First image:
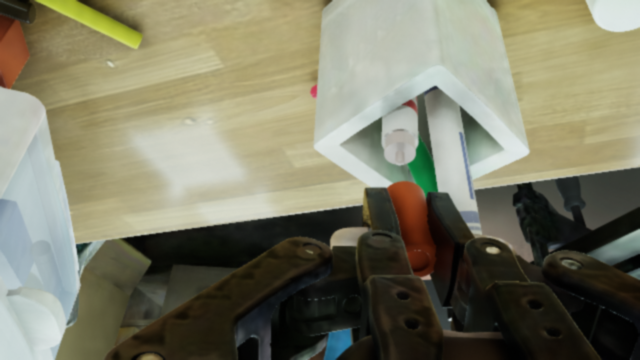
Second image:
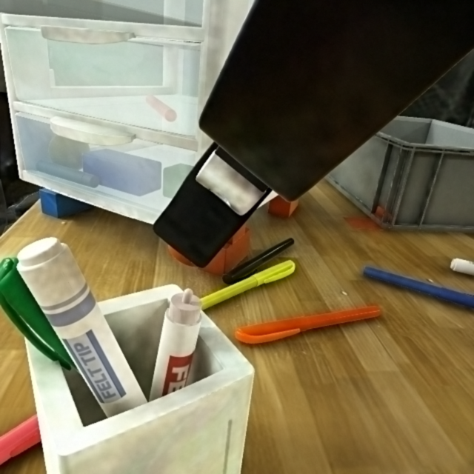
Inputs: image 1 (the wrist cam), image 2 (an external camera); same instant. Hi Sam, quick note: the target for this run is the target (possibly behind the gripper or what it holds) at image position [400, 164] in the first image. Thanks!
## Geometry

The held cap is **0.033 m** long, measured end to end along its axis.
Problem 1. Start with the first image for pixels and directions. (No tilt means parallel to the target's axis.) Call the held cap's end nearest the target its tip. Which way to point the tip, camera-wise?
Toward the camera.
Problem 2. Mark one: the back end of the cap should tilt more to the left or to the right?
left
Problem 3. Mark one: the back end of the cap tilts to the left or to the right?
right
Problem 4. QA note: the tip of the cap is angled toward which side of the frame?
Left
